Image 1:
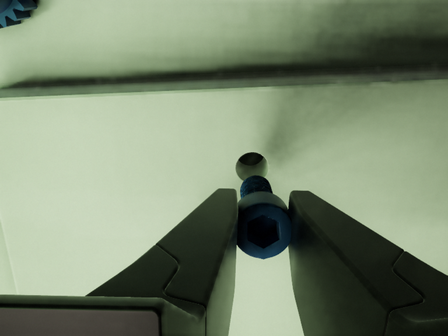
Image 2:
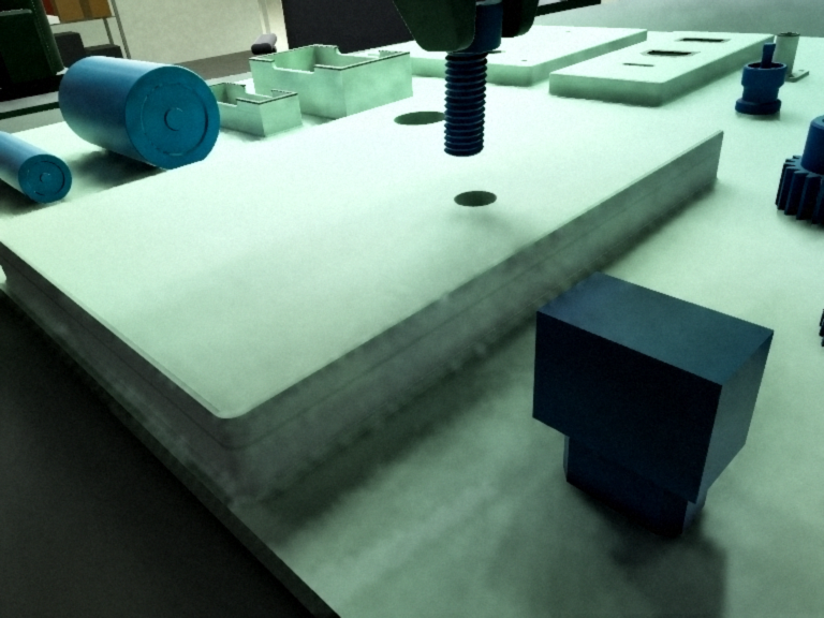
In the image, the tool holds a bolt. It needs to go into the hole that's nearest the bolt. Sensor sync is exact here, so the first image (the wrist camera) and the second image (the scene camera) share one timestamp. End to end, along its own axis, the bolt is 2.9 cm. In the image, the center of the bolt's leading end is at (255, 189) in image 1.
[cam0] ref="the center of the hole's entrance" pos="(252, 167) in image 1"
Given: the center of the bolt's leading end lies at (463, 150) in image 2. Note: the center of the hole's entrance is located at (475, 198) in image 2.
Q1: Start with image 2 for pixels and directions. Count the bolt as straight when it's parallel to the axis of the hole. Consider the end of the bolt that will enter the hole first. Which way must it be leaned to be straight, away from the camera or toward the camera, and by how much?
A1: Toward the camera, 3.4°
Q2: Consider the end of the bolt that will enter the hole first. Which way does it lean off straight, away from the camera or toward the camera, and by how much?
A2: Away from the camera, 3.4°
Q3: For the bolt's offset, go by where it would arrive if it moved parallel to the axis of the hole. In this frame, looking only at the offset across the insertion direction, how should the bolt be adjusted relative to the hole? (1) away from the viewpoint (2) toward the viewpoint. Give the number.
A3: 2
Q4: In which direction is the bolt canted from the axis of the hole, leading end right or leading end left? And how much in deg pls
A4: left, 3.5 deg
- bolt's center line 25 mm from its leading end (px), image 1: (261, 225)
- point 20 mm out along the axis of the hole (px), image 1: (255, 196)
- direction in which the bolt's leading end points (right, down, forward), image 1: [0.01, -0.27, 0.96]
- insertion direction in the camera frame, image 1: [0.01, -0.35, 0.94]
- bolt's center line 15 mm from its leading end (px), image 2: (465, 75)
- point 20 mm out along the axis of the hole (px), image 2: (472, 102)
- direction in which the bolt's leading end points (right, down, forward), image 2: [0.02, 0.83, 0.56]
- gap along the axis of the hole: 10 mm
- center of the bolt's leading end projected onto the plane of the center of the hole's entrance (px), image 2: (465, 196)
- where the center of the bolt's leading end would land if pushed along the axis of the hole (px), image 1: (253, 175)
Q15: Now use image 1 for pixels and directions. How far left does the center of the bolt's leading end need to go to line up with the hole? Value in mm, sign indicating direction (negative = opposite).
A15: 0
